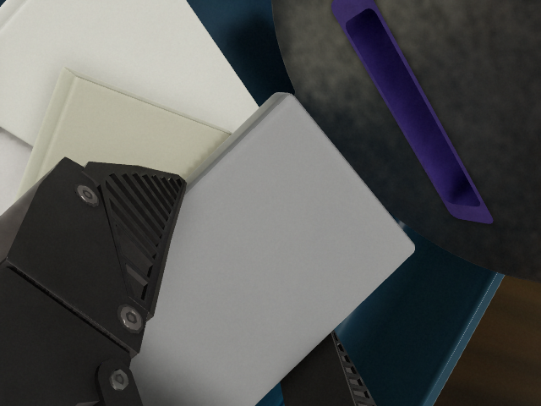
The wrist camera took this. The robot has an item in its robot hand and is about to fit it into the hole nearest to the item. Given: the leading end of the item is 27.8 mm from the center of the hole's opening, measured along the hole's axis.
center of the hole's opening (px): [414, 117]
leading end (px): [352, 173]
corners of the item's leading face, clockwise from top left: [277, 89], [291, 90], [419, 248], [397, 234]
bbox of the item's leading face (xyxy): [277, 89, 419, 248]
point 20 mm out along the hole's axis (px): [375, 151]
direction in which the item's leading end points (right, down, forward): [0.72, -0.69, 0.00]
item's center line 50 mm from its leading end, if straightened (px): [248, 263]
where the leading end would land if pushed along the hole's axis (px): [404, 128]
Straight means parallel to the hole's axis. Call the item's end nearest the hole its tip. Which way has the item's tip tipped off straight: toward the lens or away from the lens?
Toward the lens, by 12.2°.
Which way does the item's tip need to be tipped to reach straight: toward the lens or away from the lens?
Away from the lens, by 12.2°.
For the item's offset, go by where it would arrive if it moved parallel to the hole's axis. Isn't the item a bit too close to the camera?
No
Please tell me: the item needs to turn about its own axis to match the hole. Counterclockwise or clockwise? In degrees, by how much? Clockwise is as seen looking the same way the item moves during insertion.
counterclockwise, 5.3 degrees
